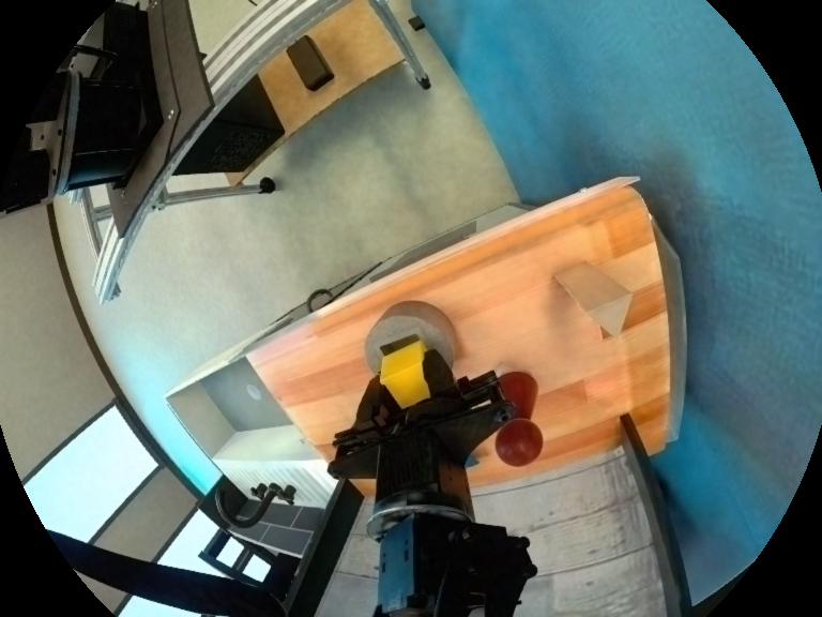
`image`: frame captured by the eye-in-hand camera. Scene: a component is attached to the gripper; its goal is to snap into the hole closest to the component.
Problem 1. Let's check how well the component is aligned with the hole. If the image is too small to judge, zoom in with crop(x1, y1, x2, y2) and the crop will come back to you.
crop(360, 300, 480, 420)
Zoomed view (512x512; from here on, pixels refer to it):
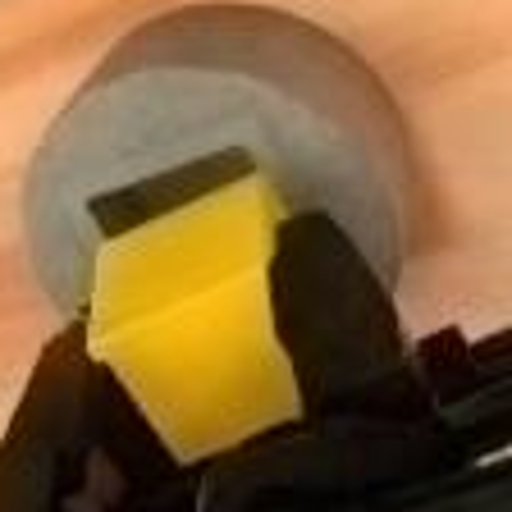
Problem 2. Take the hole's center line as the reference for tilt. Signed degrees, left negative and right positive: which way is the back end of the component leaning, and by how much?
+12°
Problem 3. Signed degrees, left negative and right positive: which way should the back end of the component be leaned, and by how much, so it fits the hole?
-12°
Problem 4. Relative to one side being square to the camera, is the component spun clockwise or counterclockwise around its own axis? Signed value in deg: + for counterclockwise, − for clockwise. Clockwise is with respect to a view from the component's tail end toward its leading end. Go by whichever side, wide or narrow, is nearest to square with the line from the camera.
26
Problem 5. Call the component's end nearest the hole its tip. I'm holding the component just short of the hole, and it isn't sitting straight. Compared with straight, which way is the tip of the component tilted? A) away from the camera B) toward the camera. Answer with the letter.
A
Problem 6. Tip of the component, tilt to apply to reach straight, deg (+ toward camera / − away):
6°
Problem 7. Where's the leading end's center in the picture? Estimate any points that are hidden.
(221, 276)
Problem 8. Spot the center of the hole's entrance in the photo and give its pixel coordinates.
(203, 248)
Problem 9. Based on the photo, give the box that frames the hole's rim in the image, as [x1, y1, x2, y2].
[83, 142, 324, 342]
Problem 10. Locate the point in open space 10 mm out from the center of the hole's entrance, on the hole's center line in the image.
(188, 280)
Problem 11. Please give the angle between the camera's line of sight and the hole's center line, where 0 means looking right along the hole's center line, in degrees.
34 deg
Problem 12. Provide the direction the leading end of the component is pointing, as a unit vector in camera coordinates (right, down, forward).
[-0.01, -0.36, 0.93]
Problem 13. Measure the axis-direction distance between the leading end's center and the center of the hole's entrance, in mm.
5.0 mm
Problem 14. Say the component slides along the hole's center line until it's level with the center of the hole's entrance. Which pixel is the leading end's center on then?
(228, 259)
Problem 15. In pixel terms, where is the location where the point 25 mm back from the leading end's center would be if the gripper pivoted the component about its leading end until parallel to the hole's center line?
(184, 367)
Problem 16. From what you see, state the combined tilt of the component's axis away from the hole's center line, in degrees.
13 deg
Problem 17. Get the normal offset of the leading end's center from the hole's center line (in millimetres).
4.5 mm
